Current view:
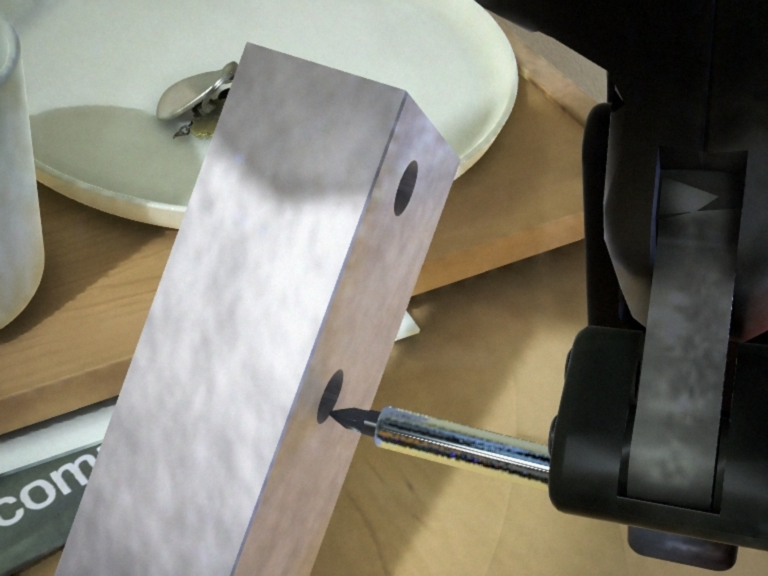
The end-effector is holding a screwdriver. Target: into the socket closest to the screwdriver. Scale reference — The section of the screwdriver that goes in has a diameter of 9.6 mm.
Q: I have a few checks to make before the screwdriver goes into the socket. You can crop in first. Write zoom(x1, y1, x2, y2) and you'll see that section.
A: zoom(280, 320, 460, 500)
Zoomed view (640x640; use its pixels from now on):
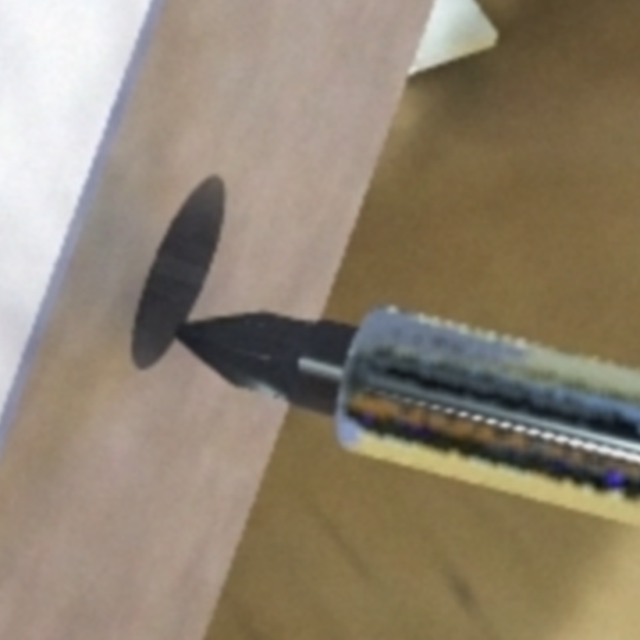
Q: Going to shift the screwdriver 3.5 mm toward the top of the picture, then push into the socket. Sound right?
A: No. Tilt the screwdriver's tail end 7.6° toward the bottom of the picture and 2.6° away from the viewer, pivoting on its leading end. Then make that move, and slide it straight in.
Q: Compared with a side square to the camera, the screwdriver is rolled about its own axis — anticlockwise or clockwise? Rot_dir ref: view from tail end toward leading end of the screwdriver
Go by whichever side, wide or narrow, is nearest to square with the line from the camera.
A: Anticlockwise
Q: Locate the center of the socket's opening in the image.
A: [179, 272]
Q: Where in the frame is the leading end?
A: [177, 329]
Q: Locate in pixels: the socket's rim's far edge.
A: [204, 283]
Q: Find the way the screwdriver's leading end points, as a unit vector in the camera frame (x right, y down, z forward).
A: [-0.94, -0.20, 0.28]
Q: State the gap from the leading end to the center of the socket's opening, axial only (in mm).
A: 1.4 mm
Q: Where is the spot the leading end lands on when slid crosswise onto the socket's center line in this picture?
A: [198, 280]
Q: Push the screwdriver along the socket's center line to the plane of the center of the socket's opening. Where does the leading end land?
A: [158, 322]
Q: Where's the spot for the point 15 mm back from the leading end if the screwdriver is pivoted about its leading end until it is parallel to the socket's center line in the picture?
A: [385, 415]
